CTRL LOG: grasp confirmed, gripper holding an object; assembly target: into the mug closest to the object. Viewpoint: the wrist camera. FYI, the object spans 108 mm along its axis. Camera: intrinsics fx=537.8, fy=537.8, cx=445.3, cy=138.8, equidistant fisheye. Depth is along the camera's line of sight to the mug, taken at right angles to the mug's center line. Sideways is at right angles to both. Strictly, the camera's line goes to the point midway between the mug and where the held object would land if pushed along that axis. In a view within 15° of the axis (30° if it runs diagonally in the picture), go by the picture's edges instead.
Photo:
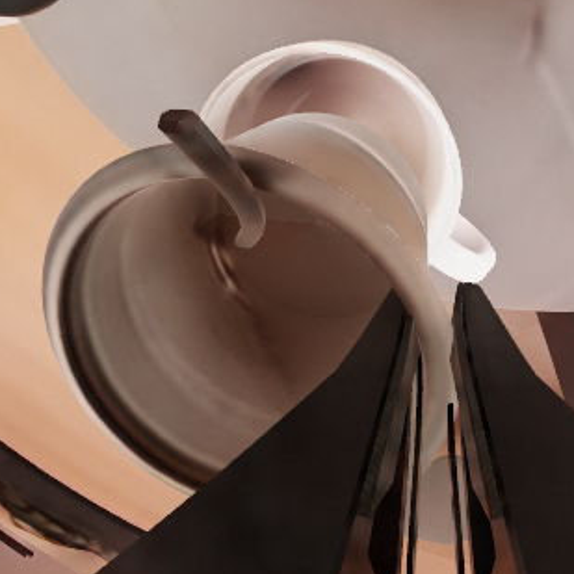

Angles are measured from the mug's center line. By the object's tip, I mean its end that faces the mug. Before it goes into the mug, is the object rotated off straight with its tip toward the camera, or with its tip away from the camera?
It's rotated with its tip away from the camera.
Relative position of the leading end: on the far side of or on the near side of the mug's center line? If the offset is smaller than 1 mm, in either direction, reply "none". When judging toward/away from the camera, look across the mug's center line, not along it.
Far side
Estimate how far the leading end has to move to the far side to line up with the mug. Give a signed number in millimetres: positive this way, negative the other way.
-1.7
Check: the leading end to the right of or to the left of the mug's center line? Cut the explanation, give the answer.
Right
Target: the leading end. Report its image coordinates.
(317, 222)
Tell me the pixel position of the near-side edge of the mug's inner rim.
(372, 63)
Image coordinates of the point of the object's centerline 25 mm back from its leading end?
(298, 251)
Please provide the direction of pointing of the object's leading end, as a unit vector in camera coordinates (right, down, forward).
[-0.02, -0.18, 0.98]
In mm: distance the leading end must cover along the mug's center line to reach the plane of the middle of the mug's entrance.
21.8 mm
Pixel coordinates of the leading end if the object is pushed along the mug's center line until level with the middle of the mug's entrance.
(327, 195)
